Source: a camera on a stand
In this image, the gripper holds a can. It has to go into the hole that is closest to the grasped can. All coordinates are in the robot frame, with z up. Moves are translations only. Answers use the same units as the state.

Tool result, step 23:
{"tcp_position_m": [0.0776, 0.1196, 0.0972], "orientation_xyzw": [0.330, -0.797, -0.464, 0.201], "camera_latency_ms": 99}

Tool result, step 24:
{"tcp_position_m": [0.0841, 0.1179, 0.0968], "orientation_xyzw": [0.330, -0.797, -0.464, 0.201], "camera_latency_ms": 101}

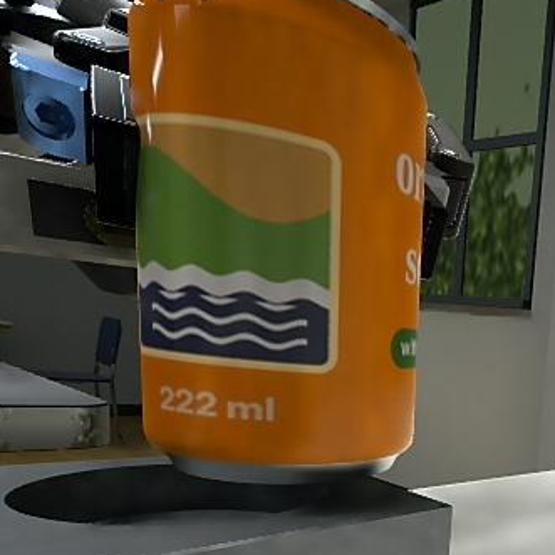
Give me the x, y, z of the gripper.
[0.0841, 0.1179, 0.0968]
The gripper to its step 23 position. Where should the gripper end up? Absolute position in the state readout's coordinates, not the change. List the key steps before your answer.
Now at [0.0841, 0.1179, 0.0968]
Move by [-0.0065, 0.0017, 0.0004]
x: 0.0841 - 0.0065 = 0.0776
y: 0.1179 + 0.0017 = 0.1196
z: 0.0968 + 0.0004 = 0.0972
So: [0.0776, 0.1196, 0.0972]
